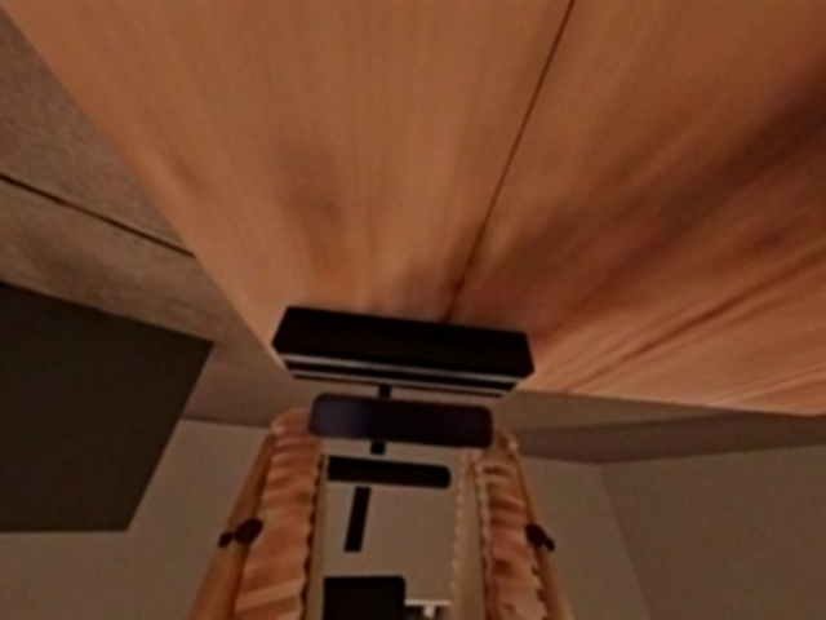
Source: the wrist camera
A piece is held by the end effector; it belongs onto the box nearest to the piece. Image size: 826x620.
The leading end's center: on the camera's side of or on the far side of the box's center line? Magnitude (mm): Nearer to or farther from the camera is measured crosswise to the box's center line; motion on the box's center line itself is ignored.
Hard to tell from this view: probably between 37.0 mm to the camera's side and 27.0 mm to the camera's side. A closer look or another angle would help.
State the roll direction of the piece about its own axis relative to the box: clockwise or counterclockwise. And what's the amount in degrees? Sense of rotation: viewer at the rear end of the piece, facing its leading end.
1 degree clockwise
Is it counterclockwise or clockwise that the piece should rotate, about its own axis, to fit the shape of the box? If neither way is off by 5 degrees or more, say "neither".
neither
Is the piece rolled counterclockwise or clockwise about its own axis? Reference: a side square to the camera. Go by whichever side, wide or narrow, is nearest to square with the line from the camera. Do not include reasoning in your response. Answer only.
clockwise
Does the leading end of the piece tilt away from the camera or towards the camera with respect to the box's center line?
towards
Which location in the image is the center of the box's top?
(403, 376)
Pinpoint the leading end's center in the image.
(401, 400)
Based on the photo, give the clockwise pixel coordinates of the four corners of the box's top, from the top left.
(269, 345), (536, 372), (501, 398), (293, 379)
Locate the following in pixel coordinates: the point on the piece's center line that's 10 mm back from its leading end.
(400, 420)
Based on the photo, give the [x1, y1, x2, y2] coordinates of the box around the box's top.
[269, 345, 536, 398]
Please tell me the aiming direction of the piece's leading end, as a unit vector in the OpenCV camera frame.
[0.07, -0.93, 0.37]
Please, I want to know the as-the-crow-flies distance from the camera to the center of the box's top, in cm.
17.8 cm
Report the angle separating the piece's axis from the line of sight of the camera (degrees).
89
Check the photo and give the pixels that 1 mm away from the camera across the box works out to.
0.5
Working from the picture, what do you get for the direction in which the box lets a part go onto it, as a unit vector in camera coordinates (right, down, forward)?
[0.05, -0.80, 0.60]
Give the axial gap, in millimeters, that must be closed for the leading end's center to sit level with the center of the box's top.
25.5 mm
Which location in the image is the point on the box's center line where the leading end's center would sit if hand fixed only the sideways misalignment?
(401, 414)
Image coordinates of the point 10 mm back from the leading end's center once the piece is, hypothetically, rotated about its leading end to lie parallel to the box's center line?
(400, 419)
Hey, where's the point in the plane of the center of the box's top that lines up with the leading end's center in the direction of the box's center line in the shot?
(405, 356)
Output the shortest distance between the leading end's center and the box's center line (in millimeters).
30.5
